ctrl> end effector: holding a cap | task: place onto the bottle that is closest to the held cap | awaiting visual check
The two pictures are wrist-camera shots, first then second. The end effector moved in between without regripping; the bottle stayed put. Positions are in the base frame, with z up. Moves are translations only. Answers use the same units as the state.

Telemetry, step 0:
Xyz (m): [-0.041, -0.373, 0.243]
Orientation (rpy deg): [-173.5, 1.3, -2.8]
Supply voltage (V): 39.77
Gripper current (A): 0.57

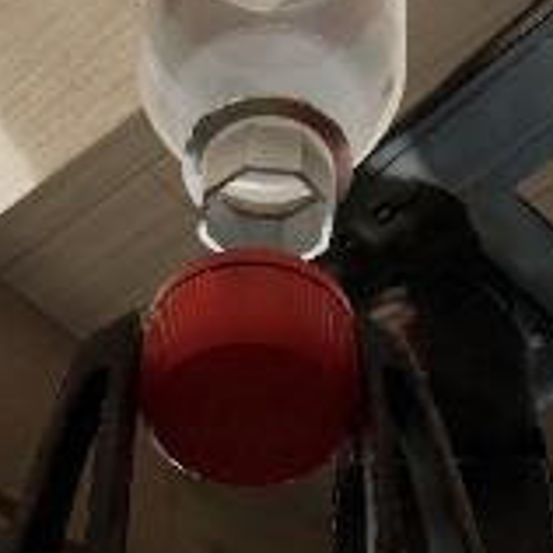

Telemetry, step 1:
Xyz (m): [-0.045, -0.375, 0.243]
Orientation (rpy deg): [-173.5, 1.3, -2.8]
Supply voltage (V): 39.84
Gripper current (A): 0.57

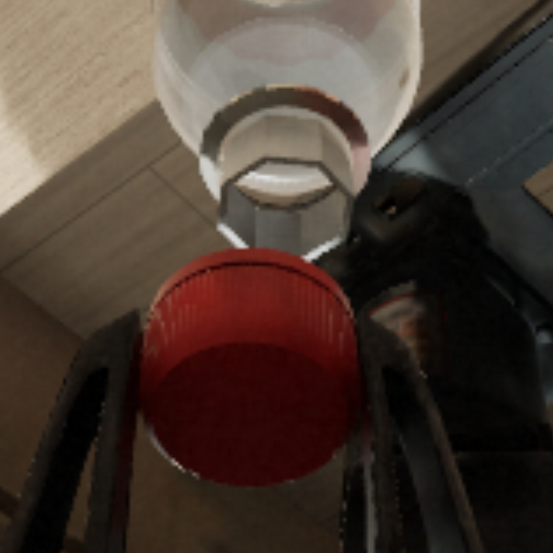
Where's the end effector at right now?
[-0.045, -0.375, 0.243]
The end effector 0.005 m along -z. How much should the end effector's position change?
[0.000, 0.000, -0.005]
